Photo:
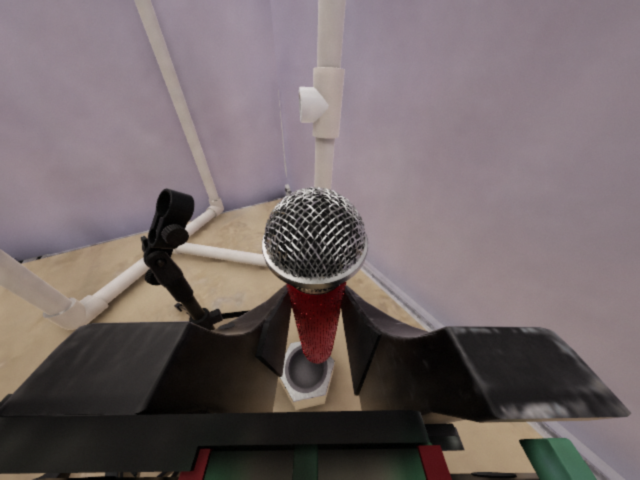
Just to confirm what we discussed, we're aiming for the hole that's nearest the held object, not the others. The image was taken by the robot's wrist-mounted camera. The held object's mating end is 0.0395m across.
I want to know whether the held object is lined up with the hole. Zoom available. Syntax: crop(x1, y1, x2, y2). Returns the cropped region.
crop(230, 250, 390, 410)
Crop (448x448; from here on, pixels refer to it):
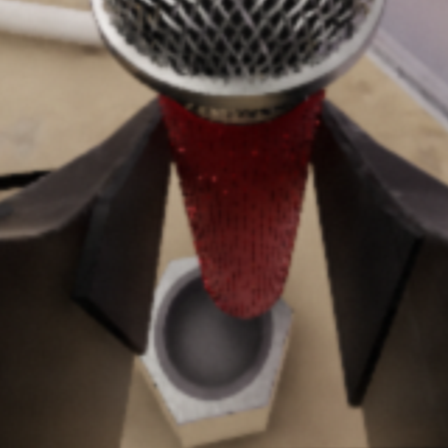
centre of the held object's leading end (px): x=245, y=270
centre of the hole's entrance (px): x=213, y=326
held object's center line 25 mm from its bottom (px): x=245, y=255
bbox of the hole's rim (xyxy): [163, 272, 263, 387]
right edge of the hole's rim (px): x=263, y=322
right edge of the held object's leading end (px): x=285, y=267
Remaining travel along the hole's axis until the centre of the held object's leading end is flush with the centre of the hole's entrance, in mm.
Can't tell exactly at this size: probably 0 to 10 mm. A closer look would settle it.
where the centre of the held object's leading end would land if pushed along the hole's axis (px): x=245, y=276
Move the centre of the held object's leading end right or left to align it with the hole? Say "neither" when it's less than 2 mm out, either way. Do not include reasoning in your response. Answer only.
left
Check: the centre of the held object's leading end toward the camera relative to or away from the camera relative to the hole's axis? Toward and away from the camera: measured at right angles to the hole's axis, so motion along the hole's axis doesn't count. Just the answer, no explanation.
away
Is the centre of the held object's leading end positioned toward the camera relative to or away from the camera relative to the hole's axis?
away
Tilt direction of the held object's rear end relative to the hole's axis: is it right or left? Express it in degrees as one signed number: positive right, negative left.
-1.1
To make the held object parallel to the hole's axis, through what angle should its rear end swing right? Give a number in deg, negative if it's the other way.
1.1
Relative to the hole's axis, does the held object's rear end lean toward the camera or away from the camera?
toward
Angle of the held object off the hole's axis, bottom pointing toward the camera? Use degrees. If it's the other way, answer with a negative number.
-9.2
